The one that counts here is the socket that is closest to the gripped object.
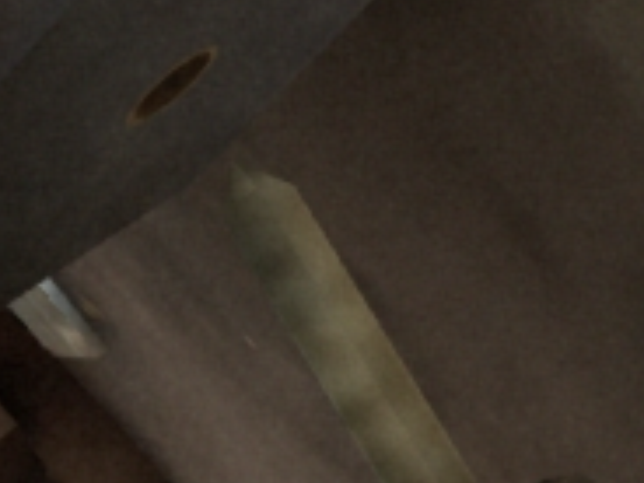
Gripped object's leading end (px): [230, 158]
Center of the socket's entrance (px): [172, 86]
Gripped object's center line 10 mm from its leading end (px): [329, 320]
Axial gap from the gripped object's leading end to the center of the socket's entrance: 3 mm
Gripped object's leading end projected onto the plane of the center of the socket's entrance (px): [185, 109]
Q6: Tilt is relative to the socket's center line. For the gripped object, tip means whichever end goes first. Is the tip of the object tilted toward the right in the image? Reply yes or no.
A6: yes
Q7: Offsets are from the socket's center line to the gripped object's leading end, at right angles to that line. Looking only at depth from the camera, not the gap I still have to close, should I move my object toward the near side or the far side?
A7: Toward the near side.
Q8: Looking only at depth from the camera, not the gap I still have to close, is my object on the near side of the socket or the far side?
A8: It's on the far side.
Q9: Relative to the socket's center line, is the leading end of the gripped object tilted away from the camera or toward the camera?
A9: Away
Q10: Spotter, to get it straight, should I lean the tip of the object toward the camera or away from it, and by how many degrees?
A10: Toward the camera, 18°
